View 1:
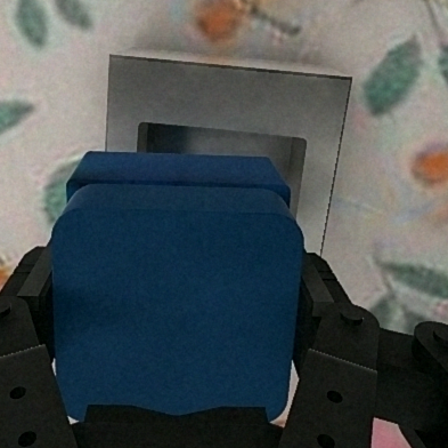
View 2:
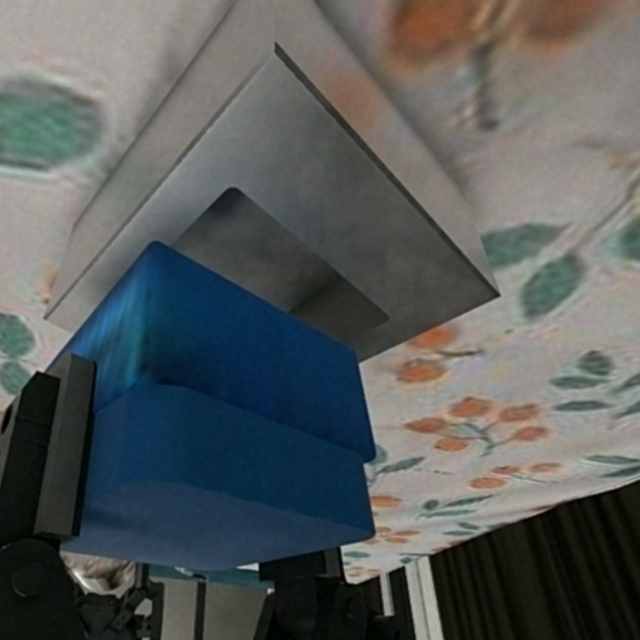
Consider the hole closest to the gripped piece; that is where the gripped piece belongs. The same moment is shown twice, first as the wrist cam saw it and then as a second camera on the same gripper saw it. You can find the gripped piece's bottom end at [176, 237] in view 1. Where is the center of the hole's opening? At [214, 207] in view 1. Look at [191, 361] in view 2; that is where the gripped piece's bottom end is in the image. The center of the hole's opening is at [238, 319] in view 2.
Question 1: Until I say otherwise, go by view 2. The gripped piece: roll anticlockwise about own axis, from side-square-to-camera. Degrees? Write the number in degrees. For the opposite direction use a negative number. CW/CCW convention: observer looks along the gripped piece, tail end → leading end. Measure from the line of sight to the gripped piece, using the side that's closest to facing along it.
-35

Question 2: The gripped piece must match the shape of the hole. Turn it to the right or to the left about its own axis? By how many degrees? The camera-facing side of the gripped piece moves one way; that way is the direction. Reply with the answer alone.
3° right

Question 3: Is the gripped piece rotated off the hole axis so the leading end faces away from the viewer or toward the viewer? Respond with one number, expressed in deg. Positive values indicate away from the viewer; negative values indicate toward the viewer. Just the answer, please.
-2

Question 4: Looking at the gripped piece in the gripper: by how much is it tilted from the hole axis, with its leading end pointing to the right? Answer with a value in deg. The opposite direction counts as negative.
-4

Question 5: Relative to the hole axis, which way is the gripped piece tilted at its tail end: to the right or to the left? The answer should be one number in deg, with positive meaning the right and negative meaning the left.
+4

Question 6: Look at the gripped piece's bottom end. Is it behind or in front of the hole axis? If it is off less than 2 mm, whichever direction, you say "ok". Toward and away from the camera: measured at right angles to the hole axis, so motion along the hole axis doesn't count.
in front

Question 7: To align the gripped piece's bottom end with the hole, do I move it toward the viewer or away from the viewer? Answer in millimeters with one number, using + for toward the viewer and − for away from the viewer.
-5.6

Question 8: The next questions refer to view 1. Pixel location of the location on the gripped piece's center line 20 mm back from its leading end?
[175, 265]

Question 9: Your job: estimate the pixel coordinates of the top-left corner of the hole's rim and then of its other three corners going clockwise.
[138, 121], [308, 137], [285, 288], [129, 271]

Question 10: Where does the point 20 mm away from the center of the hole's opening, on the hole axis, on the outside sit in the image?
[214, 230]

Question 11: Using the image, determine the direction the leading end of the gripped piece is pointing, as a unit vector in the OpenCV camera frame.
[-0.02, -0.22, 0.97]

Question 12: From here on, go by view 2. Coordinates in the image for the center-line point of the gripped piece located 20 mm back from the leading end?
[190, 426]

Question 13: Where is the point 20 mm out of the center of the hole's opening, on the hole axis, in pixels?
[236, 372]

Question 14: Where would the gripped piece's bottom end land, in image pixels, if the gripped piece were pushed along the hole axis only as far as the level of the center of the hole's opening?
[197, 304]

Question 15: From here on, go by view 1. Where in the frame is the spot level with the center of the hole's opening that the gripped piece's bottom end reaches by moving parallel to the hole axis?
[180, 212]

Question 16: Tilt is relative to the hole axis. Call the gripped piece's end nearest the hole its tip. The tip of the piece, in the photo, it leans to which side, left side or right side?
left

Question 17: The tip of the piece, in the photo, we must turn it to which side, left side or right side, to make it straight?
right

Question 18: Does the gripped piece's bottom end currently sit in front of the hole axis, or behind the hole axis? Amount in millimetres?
3.6 mm behind

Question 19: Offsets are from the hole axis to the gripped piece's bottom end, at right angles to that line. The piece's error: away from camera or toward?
Away from the camera.
